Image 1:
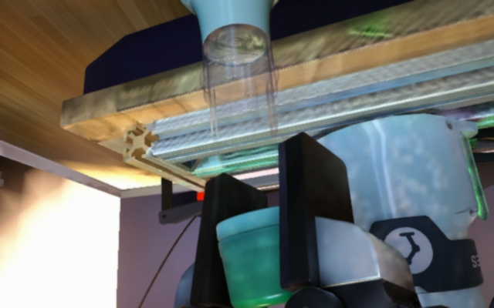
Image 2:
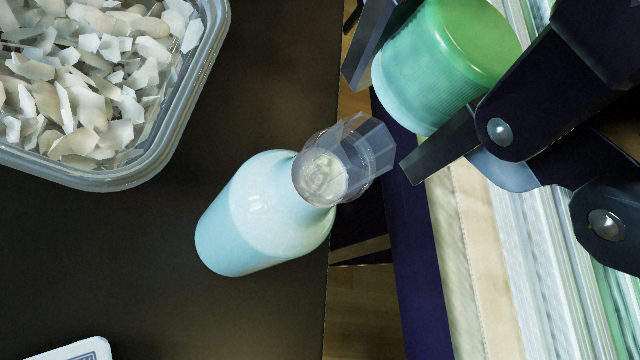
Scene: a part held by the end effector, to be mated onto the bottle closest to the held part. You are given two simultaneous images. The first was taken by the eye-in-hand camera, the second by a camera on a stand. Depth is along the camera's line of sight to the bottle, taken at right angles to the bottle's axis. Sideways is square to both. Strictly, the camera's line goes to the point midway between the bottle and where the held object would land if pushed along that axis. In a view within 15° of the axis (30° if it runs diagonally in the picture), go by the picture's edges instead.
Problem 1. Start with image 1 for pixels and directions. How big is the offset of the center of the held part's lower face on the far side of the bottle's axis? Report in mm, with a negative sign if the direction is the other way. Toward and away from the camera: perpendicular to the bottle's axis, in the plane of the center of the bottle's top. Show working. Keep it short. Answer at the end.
Image 1: leading end at (263, 216), bottle at (244, 135)
Image 2: leading end at (416, 91), bottle at (367, 144)
Let g be the gap along the axis, d the offset away from image 1's camera, and s the offset to the right in image 1
s ≈ 3.0 mm
In image 1 it looks 22.3 mm out along the axis: 0.92 g + 0.38 d - 0.01 s = 22.3
In image 2 it looks -3.5 mm across the axis (down is positive): 0.76 d - 0.65 s = -3.5
Solving: g = 25.1 mm, d = -2.0 mm
Final answer: -2.0
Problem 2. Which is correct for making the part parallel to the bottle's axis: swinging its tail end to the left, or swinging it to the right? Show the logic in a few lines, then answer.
Leading end at (263, 216)
20 mm back along its center line: (280, 296)
If it were straight, that would be at (271, 297)
The difference has a component of 9.0 px to the right
At about 4.05 px/mm, that's 9.0 / 4.05 = 2.2 mm
Its tail end leans asin(2.2 / 20) = 6° that way, so its leading end points to the left
Final answer: left
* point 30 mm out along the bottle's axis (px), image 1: (254, 237)
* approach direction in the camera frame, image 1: [-0.09, -0.94, 0.33]
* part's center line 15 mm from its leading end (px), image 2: (462, 49)
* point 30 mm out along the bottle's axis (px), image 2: (437, 94)
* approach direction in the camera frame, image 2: [-0.43, 0.29, 0.86]
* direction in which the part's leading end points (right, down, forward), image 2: [-0.43, 0.40, 0.81]
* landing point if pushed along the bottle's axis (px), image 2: (362, 132)
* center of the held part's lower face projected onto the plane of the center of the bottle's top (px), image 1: (254, 131)
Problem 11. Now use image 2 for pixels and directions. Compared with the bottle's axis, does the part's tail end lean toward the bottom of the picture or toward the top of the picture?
up
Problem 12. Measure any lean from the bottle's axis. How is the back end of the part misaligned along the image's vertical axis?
Tilted up
